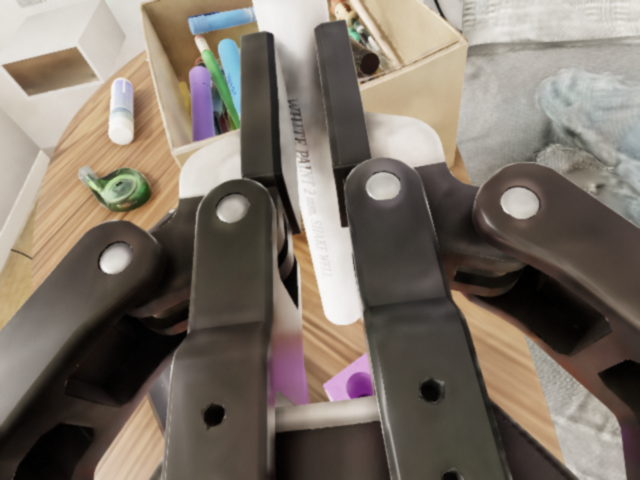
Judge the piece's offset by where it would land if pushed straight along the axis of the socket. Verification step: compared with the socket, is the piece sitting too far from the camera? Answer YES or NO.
YES

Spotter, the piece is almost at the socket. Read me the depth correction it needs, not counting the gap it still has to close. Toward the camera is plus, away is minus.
+1.8 mm

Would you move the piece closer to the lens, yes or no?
Yes

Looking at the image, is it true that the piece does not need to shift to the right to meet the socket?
Yes

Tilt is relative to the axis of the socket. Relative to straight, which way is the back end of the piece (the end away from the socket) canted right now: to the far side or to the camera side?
Far side

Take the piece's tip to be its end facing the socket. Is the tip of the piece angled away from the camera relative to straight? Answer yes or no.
no

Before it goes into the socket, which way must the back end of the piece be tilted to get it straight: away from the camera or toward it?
The back end must be tilted 12° toward the camera.
